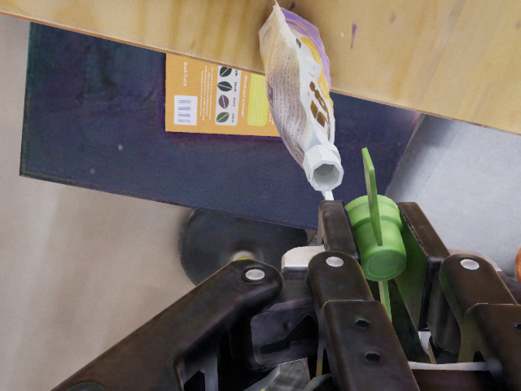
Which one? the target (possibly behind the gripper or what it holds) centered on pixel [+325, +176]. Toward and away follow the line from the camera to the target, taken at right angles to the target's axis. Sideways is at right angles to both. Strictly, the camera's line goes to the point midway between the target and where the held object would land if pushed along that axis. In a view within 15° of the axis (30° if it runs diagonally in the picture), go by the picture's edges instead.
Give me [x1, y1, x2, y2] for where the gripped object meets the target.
[240, 90, 440, 290]
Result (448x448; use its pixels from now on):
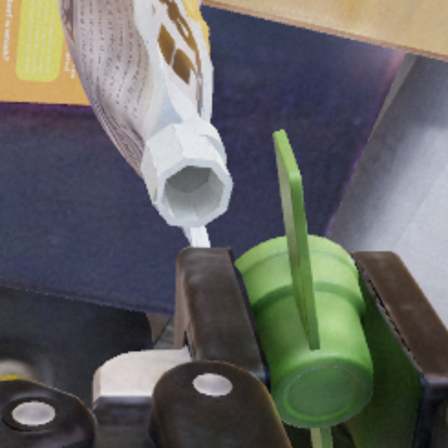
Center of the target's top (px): (192, 193)
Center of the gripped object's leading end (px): (287, 285)
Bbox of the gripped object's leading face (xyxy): [219, 232, 355, 335]
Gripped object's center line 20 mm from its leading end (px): (324, 395)
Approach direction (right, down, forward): [-0.08, -0.50, 0.86]
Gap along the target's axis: 28.1 mm
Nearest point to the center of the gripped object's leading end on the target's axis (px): (230, 292)
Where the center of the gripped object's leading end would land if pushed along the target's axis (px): (242, 187)
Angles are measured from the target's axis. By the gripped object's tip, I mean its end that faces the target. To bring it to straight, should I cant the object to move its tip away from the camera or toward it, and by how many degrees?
Tip away from the camera, 8°
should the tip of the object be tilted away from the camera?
yes
